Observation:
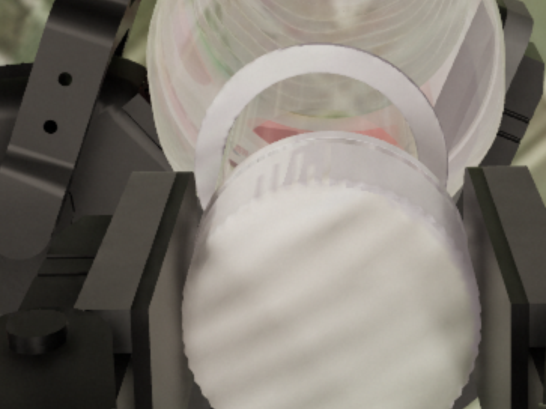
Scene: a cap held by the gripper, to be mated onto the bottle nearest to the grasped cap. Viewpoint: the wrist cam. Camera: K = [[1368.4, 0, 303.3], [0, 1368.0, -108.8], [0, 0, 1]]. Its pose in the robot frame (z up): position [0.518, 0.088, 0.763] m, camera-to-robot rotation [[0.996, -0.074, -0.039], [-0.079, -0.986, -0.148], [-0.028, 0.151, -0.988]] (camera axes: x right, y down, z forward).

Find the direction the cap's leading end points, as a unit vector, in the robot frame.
[0.00, 0.00, -1.00]
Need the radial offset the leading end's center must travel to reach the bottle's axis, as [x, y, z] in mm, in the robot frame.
[-1.4, 2.6, 0.0]
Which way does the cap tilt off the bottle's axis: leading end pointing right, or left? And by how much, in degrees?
Left, 0.2°
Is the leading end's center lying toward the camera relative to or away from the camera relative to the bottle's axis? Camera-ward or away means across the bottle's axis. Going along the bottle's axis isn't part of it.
Away
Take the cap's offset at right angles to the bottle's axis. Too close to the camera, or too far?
Too far.
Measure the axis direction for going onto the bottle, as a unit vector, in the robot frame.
[0.00, 0.00, -1.00]
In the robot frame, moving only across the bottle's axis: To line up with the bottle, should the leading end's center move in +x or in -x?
-x
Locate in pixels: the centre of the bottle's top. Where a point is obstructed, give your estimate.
(320, 168)
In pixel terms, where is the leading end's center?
(331, 262)
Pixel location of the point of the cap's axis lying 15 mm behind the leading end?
(330, 323)
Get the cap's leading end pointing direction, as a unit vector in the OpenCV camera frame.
[0.02, -0.15, 0.99]
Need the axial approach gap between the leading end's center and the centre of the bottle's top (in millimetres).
23.9 mm
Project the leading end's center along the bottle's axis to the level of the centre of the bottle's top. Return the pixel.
(332, 186)
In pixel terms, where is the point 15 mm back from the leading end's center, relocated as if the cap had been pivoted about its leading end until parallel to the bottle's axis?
(330, 323)
